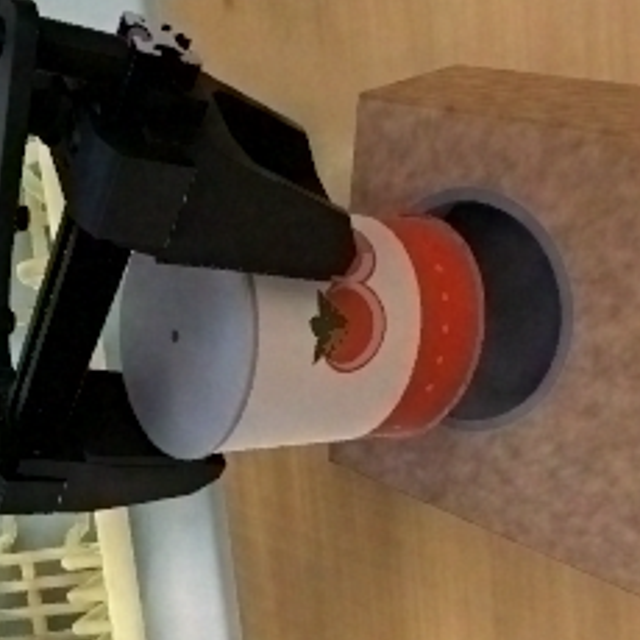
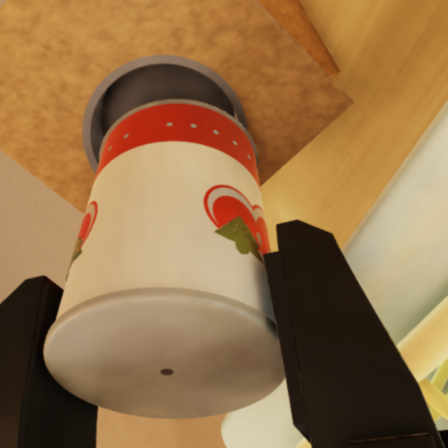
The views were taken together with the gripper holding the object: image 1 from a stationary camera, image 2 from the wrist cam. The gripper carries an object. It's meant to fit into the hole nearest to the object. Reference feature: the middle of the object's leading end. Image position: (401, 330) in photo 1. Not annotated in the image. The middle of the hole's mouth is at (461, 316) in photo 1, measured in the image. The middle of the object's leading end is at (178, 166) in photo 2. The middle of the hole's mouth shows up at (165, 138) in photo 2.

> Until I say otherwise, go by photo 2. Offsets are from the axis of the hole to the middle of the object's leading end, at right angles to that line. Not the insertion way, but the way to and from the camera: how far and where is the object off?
3.3 mm too far from the camera
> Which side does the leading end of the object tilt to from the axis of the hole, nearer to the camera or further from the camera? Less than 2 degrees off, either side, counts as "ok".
nearer
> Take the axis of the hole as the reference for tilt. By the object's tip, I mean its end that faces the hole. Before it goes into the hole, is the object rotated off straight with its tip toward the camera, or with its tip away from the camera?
It's rotated with its tip toward the camera.
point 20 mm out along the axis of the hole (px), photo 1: (405, 344)
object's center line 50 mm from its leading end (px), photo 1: (215, 335)
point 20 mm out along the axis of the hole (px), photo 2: (161, 162)
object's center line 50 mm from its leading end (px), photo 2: (169, 324)
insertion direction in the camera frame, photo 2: [0.00, -0.36, 0.93]
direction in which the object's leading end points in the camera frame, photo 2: [0.02, -0.62, 0.79]
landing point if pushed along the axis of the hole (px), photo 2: (179, 149)
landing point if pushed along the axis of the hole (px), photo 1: (438, 312)
